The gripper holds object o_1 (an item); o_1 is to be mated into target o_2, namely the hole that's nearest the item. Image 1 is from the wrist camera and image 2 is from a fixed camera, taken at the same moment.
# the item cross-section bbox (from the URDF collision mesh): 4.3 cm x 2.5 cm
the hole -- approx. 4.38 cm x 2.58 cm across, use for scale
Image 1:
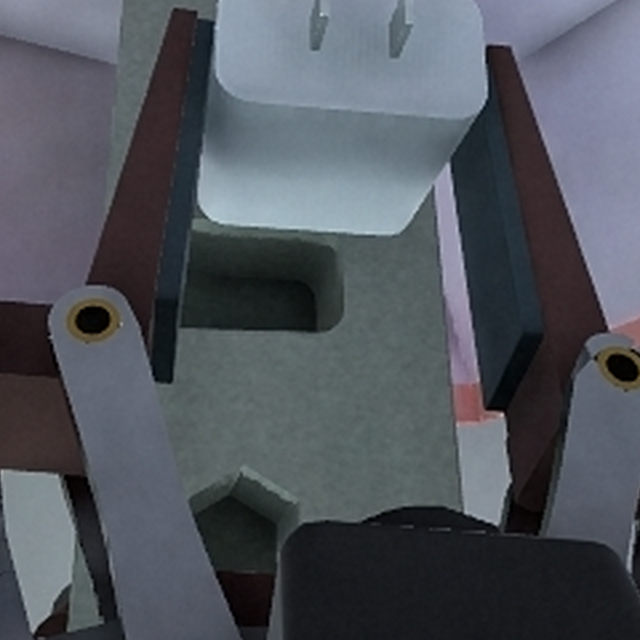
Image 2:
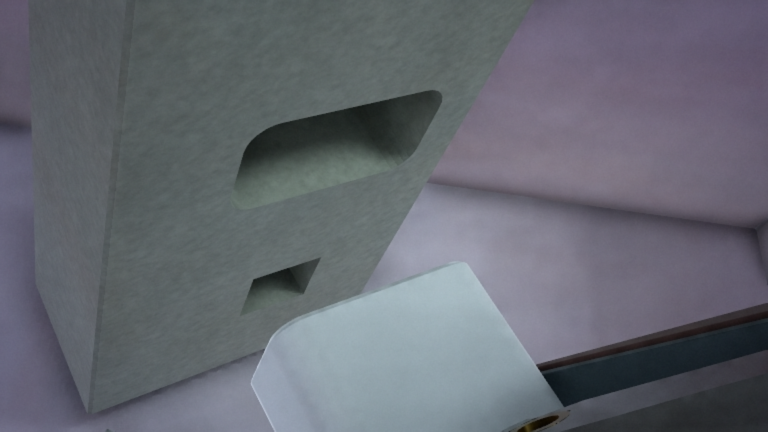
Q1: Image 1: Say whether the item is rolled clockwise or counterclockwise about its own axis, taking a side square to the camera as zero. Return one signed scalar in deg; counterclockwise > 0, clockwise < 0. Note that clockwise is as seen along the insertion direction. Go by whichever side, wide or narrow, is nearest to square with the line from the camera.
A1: 16.9

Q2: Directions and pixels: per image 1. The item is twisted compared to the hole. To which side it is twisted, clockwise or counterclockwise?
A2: Clockwise

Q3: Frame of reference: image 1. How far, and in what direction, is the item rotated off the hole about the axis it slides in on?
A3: 1.6 degrees clockwise

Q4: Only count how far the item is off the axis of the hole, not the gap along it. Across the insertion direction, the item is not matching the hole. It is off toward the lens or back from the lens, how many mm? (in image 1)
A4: Back from the lens, 12.4 mm.

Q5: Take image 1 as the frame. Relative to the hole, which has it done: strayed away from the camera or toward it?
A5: away

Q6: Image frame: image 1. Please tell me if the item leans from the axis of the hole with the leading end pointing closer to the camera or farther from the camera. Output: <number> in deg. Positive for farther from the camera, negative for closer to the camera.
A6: 1.4

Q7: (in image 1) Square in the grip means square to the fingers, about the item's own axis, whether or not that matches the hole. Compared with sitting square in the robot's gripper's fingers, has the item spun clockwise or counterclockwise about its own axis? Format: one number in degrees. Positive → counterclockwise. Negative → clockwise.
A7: 2.4

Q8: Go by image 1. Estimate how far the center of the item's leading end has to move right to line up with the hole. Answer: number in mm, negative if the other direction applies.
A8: -5.6
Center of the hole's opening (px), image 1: [246, 274]
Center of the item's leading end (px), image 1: [305, 174]
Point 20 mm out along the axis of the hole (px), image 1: [256, 239]
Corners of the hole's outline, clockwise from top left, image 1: [150, 216], [341, 225], [345, 333], [143, 327]
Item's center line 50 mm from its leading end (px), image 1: [353, 41]
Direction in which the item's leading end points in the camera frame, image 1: [-0.14, 0.46, 0.88]
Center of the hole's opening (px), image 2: [339, 150]
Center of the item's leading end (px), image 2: [360, 319]
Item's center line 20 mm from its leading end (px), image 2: [415, 413]
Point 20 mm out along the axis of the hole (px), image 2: [389, 231]
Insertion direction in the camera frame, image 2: [-0.49, -0.79, 0.38]
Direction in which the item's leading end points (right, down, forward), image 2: [-0.50, -0.77, 0.39]
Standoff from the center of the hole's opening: 30.2 mm
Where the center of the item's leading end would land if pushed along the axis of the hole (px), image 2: [287, 191]
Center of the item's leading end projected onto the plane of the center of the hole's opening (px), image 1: [285, 232]

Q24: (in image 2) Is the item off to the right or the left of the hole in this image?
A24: The left

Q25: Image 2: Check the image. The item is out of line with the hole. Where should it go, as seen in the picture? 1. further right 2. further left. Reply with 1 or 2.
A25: 1

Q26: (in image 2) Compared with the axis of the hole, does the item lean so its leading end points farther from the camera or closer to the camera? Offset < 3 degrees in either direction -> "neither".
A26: neither

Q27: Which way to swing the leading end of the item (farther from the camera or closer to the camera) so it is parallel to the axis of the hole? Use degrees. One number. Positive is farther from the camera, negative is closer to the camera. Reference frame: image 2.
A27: -1.0

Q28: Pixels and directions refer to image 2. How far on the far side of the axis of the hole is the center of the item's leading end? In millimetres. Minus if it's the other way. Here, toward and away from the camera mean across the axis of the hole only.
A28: 4.2

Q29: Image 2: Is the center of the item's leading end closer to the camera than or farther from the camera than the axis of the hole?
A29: Farther
